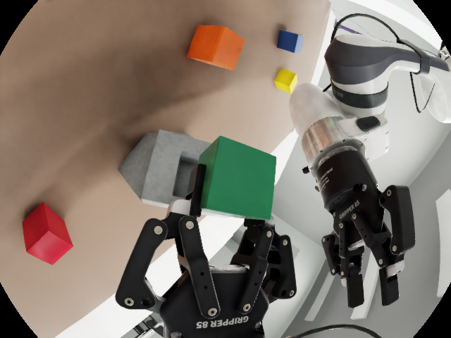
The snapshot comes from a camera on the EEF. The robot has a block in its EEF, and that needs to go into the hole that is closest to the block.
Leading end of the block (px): (219, 187)
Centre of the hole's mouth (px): (199, 177)
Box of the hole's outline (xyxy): [172, 150, 224, 204]
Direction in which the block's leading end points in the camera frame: [-0.41, 0.21, 0.89]
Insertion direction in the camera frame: [-0.38, 0.31, 0.87]
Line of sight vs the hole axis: 22°
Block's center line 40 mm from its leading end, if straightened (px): (239, 174)
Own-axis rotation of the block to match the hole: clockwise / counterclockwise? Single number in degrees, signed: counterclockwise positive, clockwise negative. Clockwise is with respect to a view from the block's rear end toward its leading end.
+2
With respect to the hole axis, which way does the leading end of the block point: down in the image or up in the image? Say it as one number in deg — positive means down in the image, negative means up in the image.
-6
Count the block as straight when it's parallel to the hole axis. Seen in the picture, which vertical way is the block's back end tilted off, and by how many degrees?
Down, 6°
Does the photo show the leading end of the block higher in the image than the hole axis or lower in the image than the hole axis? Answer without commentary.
Lower
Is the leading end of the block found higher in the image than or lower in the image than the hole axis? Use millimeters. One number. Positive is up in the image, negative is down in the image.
-16.5
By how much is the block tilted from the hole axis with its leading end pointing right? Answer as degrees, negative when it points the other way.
-2
